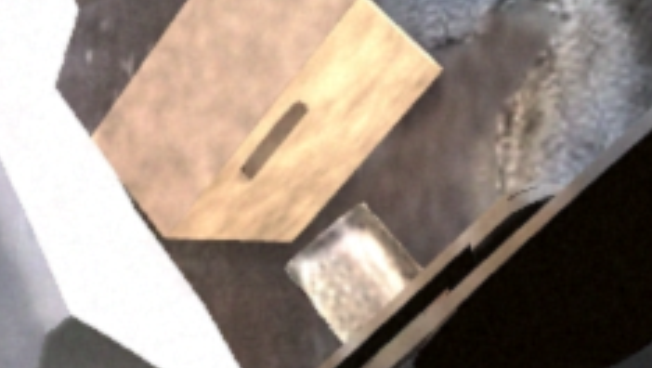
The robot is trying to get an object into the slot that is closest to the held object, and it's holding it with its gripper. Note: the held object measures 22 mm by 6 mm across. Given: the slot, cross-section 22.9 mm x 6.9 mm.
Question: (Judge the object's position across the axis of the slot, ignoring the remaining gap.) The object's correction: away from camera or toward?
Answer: Toward the camera.
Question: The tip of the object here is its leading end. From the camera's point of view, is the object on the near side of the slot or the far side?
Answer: The far side.
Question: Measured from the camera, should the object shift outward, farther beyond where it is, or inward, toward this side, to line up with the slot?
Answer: Inward
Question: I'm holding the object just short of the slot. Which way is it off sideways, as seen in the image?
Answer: Left.
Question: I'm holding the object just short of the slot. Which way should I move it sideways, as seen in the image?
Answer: Right.
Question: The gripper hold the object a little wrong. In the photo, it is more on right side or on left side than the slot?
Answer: Left side
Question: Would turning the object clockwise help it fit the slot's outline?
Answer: No.
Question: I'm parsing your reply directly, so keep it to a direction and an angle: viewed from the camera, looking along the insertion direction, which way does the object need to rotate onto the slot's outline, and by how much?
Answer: counterclockwise 19.8°
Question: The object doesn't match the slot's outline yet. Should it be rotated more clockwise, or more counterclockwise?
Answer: It should be rotated more counterclockwise.
